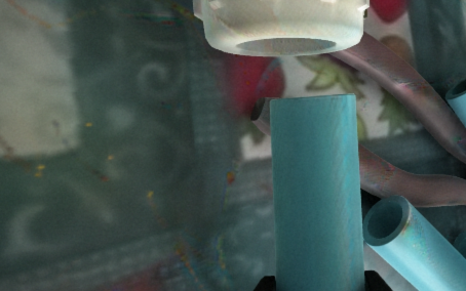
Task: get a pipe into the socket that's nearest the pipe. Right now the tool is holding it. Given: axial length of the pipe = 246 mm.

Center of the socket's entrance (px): (286, 46)
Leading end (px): (312, 94)
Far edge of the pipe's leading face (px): (311, 97)
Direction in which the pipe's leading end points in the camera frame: [-0.04, -1.00, 0.05]
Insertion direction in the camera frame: [-0.04, -1.00, 0.04]
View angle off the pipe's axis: 86°
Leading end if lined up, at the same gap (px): (288, 94)
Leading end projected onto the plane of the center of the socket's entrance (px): (310, 50)
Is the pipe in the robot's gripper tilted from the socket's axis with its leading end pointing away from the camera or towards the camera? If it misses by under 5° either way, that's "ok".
ok
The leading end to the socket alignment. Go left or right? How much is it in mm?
5.6 mm left
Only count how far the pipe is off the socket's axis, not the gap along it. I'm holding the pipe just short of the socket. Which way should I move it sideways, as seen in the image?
Left.
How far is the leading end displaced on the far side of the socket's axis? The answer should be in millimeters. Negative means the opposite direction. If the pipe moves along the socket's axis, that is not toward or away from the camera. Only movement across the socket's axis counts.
7.0
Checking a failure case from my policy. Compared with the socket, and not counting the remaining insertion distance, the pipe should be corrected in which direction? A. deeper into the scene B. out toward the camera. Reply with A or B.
B
